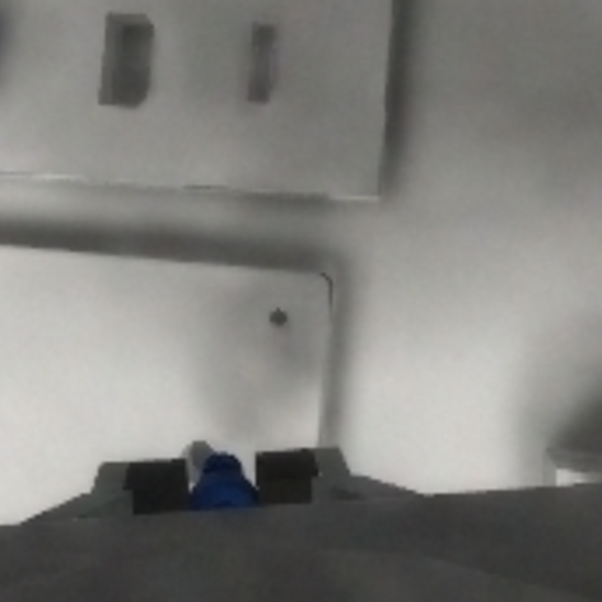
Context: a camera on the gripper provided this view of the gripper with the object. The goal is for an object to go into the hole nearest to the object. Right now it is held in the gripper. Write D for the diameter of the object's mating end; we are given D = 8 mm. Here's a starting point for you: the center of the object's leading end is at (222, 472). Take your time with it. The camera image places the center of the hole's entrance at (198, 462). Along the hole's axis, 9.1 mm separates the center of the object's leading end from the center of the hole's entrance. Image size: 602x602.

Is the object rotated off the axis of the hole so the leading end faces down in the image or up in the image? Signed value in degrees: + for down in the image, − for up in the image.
-4.4
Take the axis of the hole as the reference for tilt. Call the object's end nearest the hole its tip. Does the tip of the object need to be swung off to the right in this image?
Yes.
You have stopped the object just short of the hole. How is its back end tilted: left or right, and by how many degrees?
Right, 12.6°
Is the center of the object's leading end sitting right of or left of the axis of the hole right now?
right
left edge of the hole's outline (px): (178, 461)
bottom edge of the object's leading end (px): (222, 494)
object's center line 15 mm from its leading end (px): (223, 497)
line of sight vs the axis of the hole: 17.2 degrees
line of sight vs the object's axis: 15.9 degrees
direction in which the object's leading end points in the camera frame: [-0.03, 0.01, 1.00]
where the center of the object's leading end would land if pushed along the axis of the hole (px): (231, 463)
